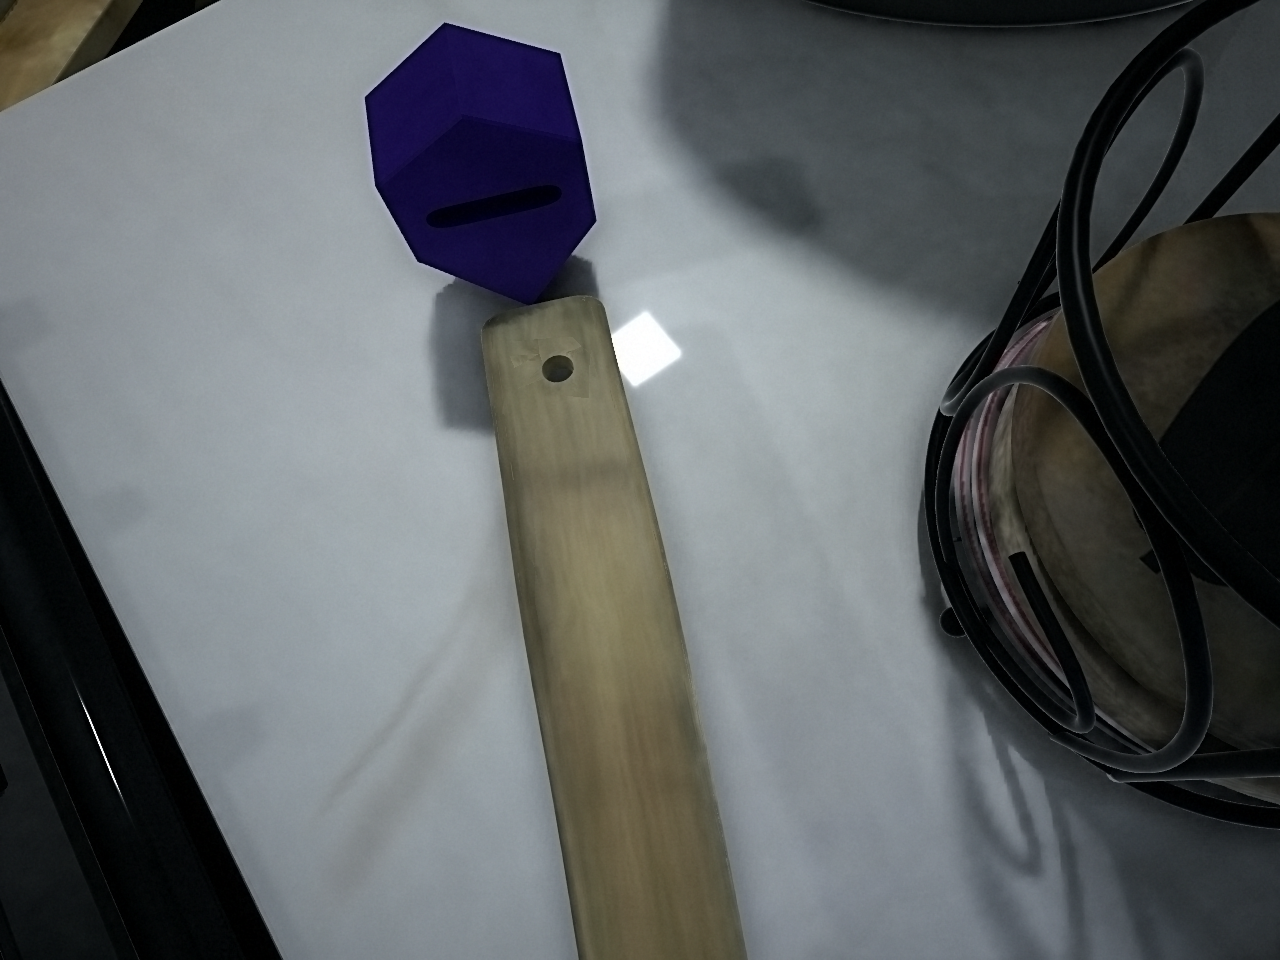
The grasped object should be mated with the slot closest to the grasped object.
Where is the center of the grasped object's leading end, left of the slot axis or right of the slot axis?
Right

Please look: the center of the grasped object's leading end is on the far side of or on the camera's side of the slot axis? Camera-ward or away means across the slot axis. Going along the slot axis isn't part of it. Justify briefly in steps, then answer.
Leading end at (540, 310), slot at (494, 207)
Gap along the axis ≈ 16.4 mm
Pushed straight in, it lands at (527, 247)
Its miss has a component of 45.5 px away from the camera
Scale that way ≈ 3.28 px/mm
Offset = 45.5 / 3.28 = 13.9 mm
So: Far side

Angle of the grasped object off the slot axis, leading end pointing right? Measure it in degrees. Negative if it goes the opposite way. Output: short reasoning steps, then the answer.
Leading end at (540, 310)
50 mm back along its center line: (581, 520)
If it were straight, that would be at (585, 531)
The difference has a component of 2.5 px left
At about 5.44 px/mm, that's 2.5 / 5.44 = 0.5 mm
Its tail end leans asin(0.5 / 50) = 1° that way, so its leading end points right
So: +1

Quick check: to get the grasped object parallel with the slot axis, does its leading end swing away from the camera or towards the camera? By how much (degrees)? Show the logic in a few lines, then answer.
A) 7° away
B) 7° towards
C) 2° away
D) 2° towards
Leading end at (540, 310)
50 mm back along its center line: (581, 520)
If it were straight, that would be at (585, 531)
The difference has a component of 9.9 px towards the camera
At about 1.68 px/mm, that's 9.9 / 1.68 = 5.9 mm
Its tail end leans asin(5.9 / 50) = 7° that way, so its leading end points away from the camera
So: B

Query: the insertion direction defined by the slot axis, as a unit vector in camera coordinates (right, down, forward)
[-0.22, -0.91, 0.35]

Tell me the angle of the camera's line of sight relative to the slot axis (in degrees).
48

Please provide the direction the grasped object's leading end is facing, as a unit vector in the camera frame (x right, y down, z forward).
[-0.21, -0.86, 0.46]

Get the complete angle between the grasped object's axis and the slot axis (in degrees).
7
